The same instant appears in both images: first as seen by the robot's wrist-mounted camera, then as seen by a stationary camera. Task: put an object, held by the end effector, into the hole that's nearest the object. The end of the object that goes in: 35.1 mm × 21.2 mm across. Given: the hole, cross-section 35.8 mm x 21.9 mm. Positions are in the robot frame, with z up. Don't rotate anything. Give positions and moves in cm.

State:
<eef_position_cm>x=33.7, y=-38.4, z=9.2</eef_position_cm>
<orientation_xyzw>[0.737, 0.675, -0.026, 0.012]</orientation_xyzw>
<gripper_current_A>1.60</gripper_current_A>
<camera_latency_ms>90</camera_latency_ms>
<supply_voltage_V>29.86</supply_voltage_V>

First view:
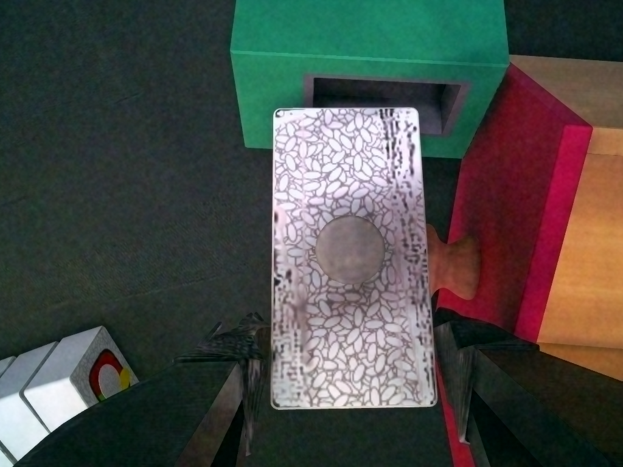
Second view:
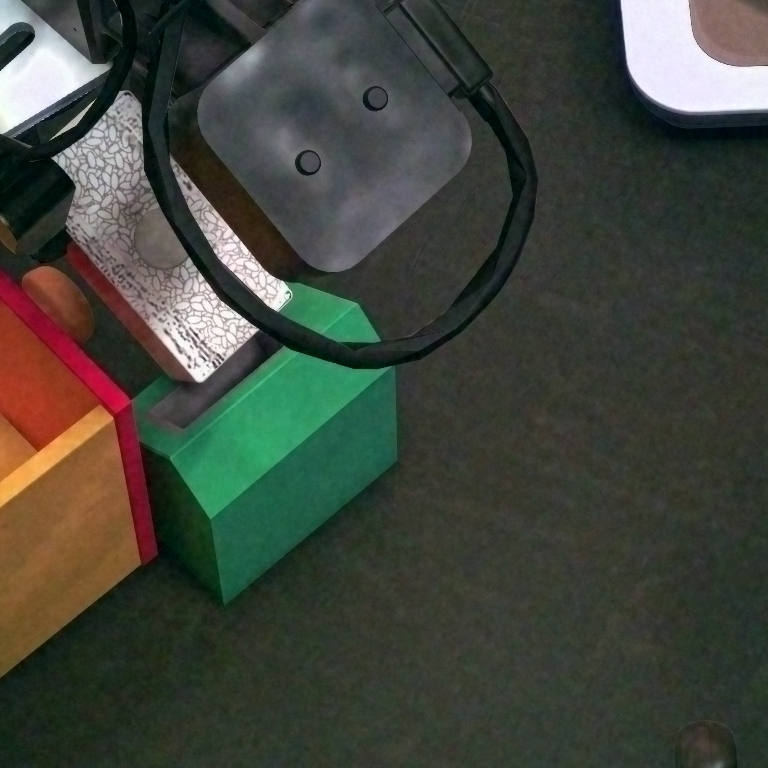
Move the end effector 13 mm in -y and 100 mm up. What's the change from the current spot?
x=0.0, y=-1.3, z=10.0
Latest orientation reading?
[0.737, 0.675, -0.026, 0.012]
